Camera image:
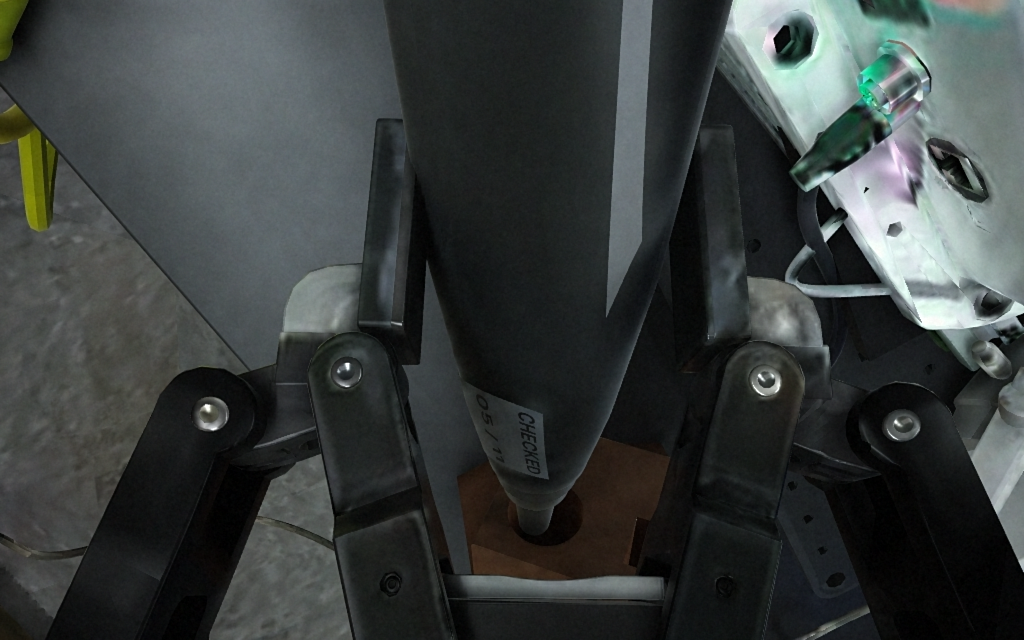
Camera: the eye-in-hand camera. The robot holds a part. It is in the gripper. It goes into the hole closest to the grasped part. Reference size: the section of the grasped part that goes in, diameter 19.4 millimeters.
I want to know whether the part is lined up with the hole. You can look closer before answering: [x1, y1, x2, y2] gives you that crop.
[400, 340, 690, 630]
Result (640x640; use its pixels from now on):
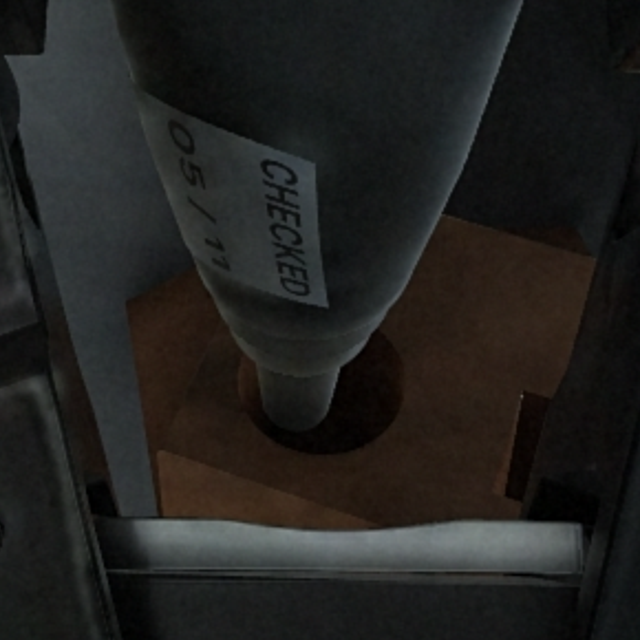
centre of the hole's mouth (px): (321, 379)
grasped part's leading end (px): (296, 398)
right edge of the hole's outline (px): (405, 382)
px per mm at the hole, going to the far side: 5.7
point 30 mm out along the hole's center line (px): (325, 257)
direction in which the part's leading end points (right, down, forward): [0.01, 0.62, 0.79]
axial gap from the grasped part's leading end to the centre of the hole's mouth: 0.3 cm
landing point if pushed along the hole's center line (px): (296, 409)
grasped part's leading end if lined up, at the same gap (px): (321, 368)
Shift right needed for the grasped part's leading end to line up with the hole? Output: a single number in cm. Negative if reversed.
+0.4
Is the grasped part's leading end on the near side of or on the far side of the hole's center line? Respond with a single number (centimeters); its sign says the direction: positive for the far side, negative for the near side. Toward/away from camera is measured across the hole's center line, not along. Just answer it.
-0.5
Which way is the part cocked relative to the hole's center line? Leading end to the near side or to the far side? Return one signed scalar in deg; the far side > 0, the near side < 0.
+9.1
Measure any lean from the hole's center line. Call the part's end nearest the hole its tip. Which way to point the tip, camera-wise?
Toward the camera.
